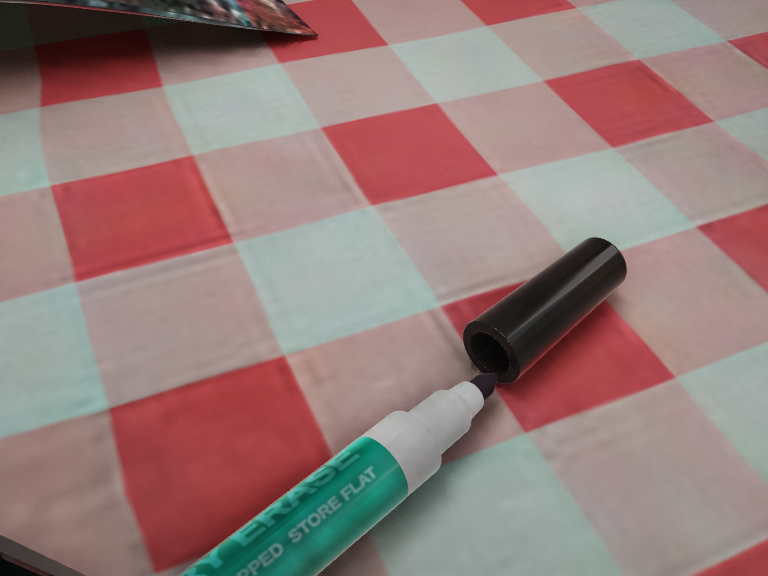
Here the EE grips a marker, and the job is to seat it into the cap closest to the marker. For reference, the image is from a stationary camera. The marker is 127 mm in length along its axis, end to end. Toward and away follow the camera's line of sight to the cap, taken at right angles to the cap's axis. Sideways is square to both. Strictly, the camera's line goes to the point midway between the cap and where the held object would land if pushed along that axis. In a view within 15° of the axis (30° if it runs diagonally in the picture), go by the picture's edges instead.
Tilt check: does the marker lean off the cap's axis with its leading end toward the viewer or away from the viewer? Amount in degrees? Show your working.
If it were straight, the marker would be seen about 57° from end-on
It's seen about 53° from end-on
Its tail end leans 57 - 53 = 4° toward the viewer, so its leading end points away from the viewer
Final answer: away, 4°

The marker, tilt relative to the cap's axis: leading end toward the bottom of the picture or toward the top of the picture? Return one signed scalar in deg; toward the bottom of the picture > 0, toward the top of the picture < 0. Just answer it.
+1
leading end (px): [495, 375]
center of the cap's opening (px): [489, 353]
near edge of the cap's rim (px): [500, 344]
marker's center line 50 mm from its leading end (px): [328, 510]
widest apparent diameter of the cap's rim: 50 px
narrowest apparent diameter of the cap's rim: 27 px
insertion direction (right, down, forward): [0.71, -0.48, 0.51]
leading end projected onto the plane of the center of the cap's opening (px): [503, 369]
